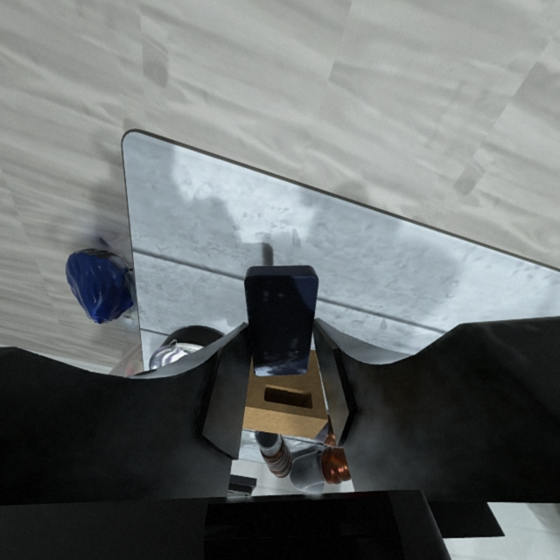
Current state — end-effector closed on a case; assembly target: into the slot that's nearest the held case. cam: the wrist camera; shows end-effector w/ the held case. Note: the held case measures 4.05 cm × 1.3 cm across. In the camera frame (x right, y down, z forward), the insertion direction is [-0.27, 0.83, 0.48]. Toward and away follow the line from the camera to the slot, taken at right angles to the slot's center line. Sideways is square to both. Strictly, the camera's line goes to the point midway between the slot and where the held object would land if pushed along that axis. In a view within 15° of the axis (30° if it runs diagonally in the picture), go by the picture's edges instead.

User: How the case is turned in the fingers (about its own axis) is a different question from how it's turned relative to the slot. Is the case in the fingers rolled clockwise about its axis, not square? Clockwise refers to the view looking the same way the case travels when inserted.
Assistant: No
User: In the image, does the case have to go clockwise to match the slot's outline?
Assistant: Yes.
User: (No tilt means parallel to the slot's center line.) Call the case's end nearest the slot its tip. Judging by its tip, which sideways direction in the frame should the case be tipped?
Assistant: Left
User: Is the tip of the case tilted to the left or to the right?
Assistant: The tip is tilted to the right.
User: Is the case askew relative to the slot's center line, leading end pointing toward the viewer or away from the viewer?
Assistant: Away
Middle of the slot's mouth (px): [288, 396]
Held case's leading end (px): [280, 368]
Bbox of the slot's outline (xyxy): [263, 384, 313, 409]
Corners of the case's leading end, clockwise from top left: [256, 362], [303, 360], [305, 375], [255, 377]
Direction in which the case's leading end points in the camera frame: [0.00, 0.86, 0.51]
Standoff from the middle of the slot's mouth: 27.0 mm
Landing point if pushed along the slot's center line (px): [271, 388]
